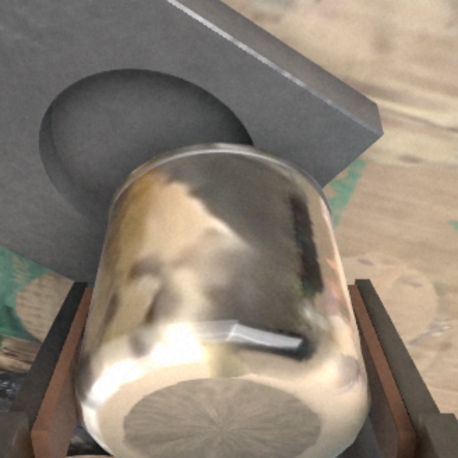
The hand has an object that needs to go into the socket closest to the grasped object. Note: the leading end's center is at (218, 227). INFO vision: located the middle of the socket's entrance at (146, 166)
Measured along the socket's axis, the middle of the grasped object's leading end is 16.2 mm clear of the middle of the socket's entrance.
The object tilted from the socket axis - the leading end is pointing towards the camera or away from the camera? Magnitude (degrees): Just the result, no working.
2 degrees away
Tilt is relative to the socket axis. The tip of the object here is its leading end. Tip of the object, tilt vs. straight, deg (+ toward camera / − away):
-2°
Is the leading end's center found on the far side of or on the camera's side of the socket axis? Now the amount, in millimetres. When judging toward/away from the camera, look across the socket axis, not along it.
2.8 mm to the far side
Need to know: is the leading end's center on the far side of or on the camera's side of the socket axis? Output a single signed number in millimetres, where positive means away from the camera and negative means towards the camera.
+2.8
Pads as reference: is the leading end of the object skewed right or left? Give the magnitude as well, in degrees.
0 degrees
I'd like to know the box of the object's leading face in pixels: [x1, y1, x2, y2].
[110, 139, 329, 296]
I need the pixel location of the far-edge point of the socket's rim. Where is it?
(134, 238)
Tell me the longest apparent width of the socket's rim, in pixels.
224
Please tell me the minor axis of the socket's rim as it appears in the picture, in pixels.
167
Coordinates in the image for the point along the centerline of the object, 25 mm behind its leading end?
(219, 295)
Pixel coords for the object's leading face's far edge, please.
(198, 294)
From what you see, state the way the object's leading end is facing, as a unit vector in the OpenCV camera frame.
[0.03, -0.59, 0.81]
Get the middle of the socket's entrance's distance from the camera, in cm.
17.7 cm
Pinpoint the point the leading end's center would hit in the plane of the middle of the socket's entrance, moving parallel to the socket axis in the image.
(224, 190)
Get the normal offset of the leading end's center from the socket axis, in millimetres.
26.7
